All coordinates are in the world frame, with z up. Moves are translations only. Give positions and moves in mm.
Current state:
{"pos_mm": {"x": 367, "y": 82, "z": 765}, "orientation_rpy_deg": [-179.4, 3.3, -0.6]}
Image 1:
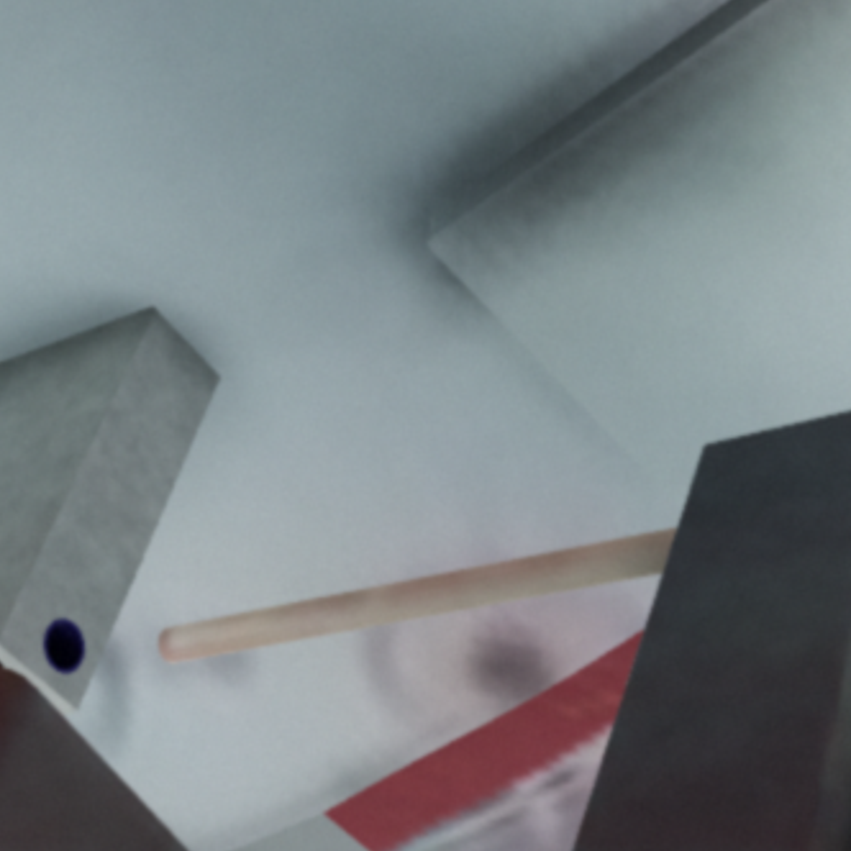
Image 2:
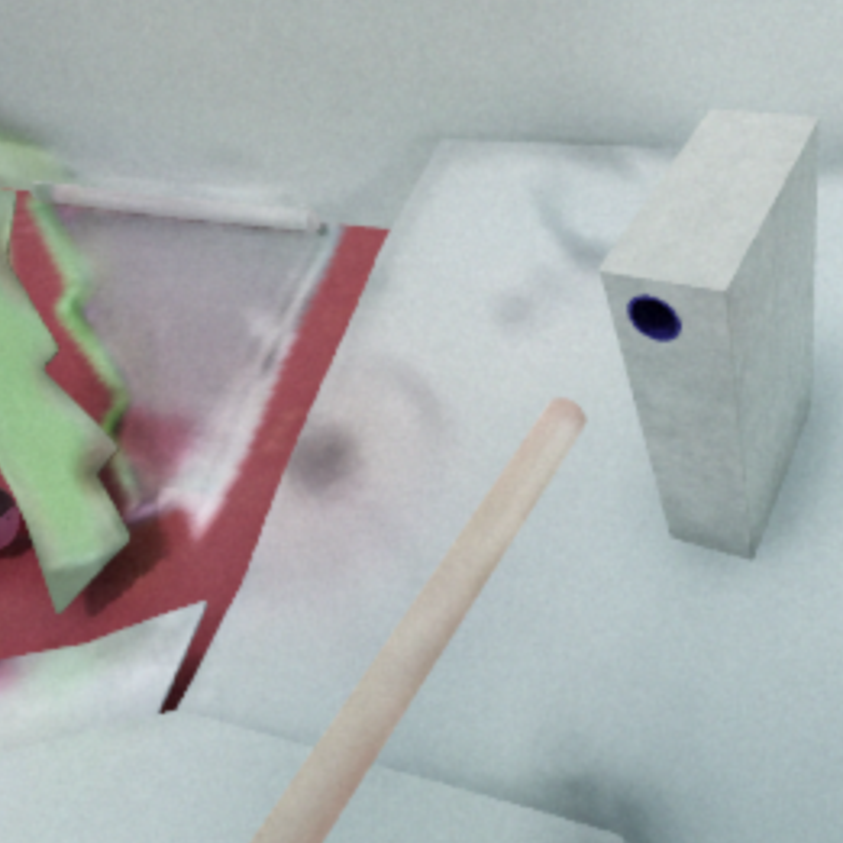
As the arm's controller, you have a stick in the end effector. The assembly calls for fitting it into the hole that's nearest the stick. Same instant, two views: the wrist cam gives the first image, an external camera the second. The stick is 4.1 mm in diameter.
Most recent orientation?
[-179.4, 3.3, -0.6]
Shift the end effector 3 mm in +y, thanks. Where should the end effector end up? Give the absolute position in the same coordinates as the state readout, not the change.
{"x": 367, "y": 85, "z": 765}
